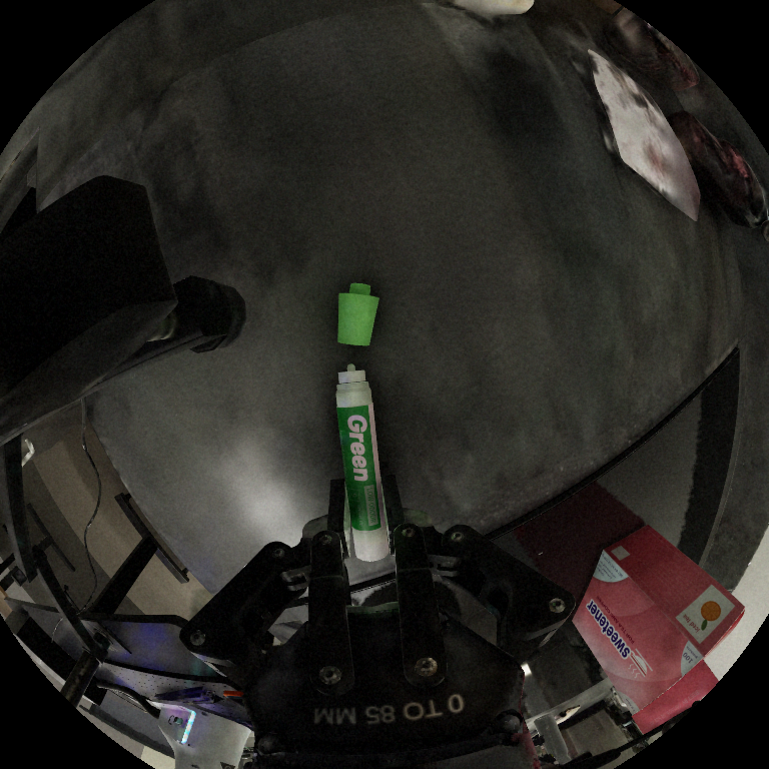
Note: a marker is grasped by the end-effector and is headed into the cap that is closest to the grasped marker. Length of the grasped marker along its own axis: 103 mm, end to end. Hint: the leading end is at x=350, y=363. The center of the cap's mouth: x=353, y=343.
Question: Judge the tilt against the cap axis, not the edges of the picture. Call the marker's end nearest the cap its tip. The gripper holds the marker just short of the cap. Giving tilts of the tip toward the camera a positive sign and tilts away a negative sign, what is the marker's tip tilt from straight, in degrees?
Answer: -11°
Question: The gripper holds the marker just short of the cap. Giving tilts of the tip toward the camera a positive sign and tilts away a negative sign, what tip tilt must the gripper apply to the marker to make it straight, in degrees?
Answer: +11°
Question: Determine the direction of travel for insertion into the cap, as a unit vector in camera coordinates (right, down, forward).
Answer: [0.12, -0.97, -0.21]
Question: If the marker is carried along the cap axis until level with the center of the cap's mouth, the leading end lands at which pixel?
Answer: x=353, y=343
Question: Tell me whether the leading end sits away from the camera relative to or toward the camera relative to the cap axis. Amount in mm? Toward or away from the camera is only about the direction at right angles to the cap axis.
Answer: Hard to tell from this view: somewhere between 17 mm toward and 5 mm away. A closer look or another angle would help.
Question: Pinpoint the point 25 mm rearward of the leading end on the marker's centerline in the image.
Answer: x=355, y=415
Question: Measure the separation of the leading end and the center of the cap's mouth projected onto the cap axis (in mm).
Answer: 10
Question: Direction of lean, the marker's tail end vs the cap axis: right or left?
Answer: Right
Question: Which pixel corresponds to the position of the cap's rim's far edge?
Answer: x=353, y=342
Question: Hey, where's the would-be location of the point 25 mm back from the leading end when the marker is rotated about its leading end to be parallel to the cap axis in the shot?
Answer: x=345, y=412
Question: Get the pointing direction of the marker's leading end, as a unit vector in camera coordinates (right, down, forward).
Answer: [-0.09, -0.99, -0.04]
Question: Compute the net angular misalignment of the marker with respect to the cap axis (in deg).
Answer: 16
